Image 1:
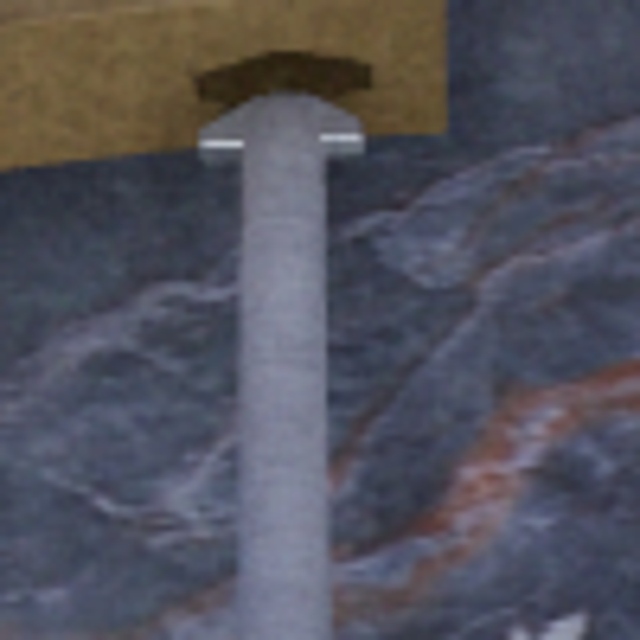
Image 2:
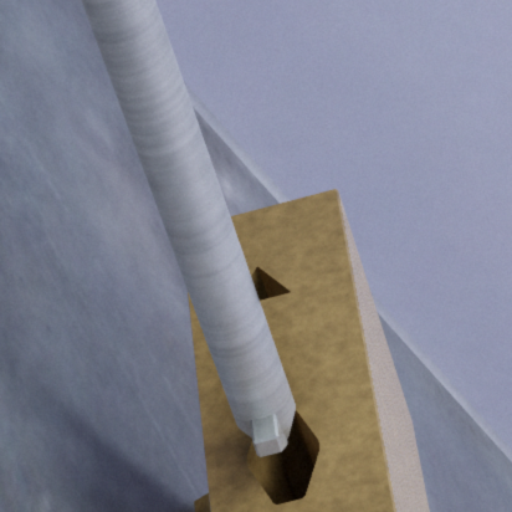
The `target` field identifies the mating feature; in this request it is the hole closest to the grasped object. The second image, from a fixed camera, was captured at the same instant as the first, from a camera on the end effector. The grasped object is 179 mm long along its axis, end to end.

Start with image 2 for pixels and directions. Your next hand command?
It's lined up and straight, so slide it straight in.
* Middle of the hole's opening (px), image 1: (283, 80)
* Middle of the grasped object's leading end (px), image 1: (282, 101)
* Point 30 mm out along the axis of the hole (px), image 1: (288, 323)
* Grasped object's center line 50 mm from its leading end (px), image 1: (284, 541)
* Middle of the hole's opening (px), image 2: (283, 453)
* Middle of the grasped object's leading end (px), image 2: (274, 437)
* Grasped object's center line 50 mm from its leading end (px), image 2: (152, 94)
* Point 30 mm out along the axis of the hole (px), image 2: (212, 259)
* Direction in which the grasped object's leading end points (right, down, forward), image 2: [0.27, 0.76, 0.58]
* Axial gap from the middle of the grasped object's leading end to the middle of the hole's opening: 2.5 mm
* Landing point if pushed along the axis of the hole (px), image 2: (279, 453)
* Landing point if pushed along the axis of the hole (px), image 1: (282, 83)
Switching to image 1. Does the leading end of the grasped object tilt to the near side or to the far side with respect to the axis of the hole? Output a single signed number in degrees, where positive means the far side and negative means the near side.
0
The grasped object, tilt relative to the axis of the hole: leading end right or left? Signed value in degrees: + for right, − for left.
1
